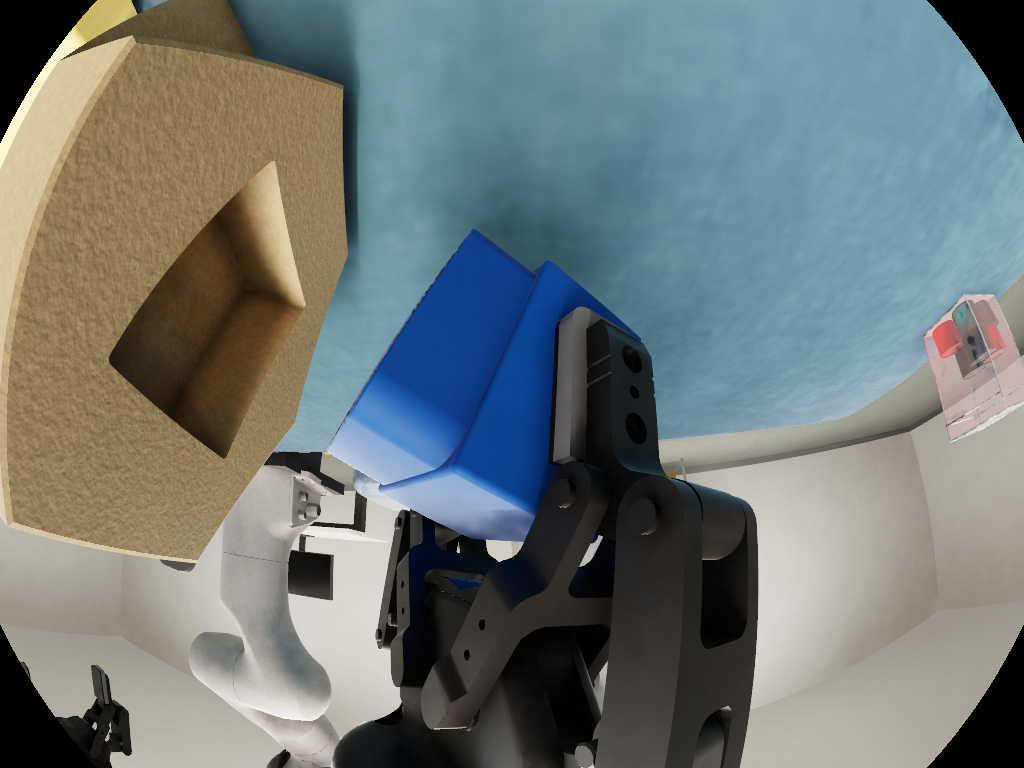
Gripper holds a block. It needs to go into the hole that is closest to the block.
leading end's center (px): (390, 344)
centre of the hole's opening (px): (234, 322)
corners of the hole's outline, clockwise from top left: (274, 158), (305, 306), (225, 460), (106, 360)
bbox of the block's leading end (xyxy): [323, 216, 482, 454]
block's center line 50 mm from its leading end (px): (532, 437)
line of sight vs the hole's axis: 55 deg
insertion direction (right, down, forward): [-0.94, -0.31, -0.12]
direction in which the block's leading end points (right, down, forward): [-0.78, -0.53, -0.32]
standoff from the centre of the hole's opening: 45.5 mm
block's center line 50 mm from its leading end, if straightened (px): (563, 402)
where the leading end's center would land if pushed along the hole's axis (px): (255, 299)
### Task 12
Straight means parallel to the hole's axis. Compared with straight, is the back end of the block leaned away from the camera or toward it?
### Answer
Away from the camera
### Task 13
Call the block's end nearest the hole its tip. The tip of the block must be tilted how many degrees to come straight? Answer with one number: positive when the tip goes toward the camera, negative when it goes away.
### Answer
-13°
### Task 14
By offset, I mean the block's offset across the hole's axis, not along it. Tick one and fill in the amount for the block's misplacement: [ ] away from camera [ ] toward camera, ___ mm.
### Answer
Away from camera, 7.0 mm
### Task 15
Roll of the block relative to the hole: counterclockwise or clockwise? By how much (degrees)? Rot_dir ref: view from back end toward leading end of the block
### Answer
0 deg
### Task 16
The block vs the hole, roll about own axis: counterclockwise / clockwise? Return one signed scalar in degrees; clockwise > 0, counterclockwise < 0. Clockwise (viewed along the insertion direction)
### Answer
0
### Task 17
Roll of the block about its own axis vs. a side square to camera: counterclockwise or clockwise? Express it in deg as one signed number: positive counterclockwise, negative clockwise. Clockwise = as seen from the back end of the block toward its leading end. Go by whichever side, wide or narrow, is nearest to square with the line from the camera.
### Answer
-28
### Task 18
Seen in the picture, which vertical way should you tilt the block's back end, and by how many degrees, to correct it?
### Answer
Up, 14°
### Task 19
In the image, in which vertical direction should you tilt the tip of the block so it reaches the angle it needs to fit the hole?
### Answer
Down
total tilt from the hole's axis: 19 deg
